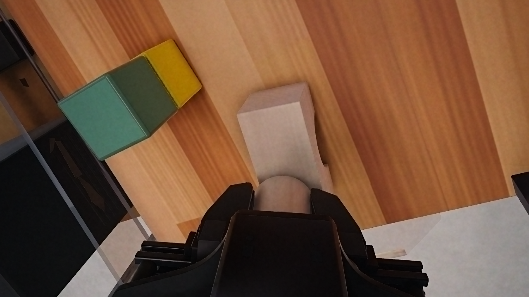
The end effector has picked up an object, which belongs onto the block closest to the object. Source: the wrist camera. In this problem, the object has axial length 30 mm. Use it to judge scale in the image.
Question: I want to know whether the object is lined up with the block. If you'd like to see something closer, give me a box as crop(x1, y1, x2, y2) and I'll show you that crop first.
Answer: crop(130, 7, 420, 297)
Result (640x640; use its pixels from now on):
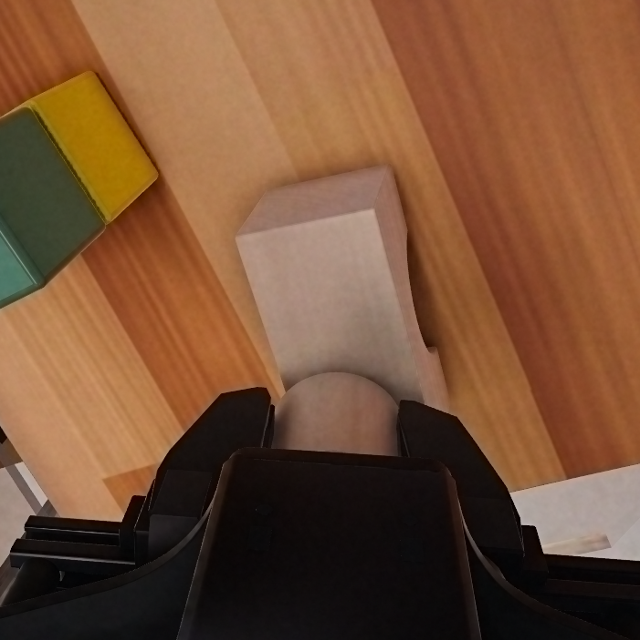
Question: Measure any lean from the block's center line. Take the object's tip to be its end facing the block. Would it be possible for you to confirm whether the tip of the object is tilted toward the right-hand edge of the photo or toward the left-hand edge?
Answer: It is tilted toward the left-hand edge.
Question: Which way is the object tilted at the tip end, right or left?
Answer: Left
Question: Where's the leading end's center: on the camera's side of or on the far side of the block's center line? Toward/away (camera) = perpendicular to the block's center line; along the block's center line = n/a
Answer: far side
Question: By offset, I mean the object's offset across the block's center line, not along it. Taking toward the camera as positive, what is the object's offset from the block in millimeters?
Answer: -15.2 mm
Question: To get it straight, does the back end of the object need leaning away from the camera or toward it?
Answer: Away from the camera
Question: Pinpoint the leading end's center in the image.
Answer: (337, 430)
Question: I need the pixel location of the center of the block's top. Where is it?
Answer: (342, 358)
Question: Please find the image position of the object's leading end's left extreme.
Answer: (272, 414)
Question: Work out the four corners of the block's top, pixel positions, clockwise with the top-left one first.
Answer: (232, 236), (374, 207), (443, 470), (314, 485)
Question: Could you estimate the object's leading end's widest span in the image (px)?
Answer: 133 px
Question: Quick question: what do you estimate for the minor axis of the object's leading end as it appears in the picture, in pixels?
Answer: 114 px
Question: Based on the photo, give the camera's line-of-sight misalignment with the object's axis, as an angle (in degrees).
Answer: 31 deg
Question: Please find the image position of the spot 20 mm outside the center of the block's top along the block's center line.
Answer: (325, 411)
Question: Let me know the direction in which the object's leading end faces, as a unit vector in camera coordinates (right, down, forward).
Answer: [0.07, -0.40, 0.92]
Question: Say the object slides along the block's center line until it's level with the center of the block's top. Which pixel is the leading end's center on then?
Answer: (340, 421)
